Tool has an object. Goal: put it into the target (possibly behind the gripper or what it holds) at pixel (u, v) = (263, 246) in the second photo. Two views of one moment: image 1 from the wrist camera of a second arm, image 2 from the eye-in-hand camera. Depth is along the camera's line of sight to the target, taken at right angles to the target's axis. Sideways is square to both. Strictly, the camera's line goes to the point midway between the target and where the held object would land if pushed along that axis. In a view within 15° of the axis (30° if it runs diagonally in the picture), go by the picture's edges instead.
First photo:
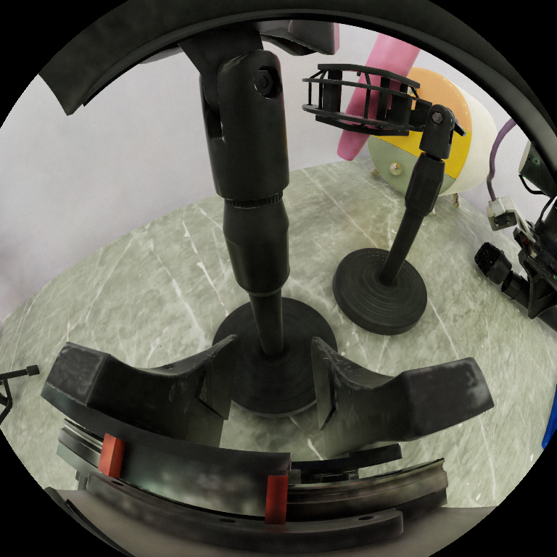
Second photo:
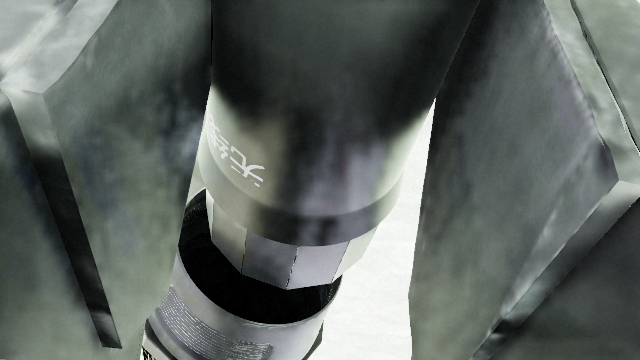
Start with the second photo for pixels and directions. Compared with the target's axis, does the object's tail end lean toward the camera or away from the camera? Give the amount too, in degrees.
11° toward

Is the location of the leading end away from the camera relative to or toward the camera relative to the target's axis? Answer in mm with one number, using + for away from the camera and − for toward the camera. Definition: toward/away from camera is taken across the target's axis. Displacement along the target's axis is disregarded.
+4.1

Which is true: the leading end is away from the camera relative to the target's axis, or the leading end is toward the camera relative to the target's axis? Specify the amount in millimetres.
4.1 mm away

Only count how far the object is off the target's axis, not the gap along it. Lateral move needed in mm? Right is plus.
-1.6 mm

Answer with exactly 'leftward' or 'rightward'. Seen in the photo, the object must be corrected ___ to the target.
leftward

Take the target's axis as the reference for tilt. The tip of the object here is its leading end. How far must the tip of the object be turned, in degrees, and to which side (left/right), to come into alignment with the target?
10 degrees, left

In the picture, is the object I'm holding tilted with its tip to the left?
No
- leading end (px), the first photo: (506,281)
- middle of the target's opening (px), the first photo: (504,274)
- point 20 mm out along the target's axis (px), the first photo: (512,283)
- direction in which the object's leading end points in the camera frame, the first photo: [-0.72, -0.45, 0.53]
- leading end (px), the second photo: (290,213)
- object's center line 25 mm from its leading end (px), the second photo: (306,143)
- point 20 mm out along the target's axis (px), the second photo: (293,193)
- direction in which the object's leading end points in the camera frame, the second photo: [-0.16, 0.58, 0.80]
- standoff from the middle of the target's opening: 9.9 mm
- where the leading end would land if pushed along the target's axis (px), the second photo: (276,237)
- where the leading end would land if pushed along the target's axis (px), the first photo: (502,276)

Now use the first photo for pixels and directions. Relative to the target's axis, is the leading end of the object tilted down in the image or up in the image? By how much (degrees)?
12° down

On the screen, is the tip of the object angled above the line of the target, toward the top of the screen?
No
